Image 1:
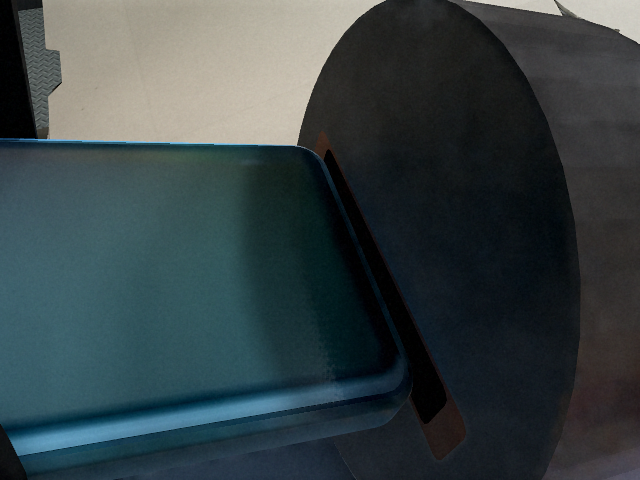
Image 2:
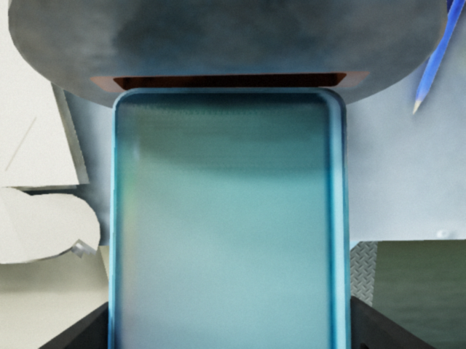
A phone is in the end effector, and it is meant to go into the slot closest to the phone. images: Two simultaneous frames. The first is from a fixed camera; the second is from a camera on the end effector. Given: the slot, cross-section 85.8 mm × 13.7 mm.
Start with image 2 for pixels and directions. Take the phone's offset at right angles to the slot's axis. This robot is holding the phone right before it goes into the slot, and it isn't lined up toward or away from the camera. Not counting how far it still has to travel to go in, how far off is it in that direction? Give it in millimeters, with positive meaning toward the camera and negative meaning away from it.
+1.7 mm
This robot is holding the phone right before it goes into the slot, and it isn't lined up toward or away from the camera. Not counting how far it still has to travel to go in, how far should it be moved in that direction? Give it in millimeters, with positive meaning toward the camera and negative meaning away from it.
-1.7 mm
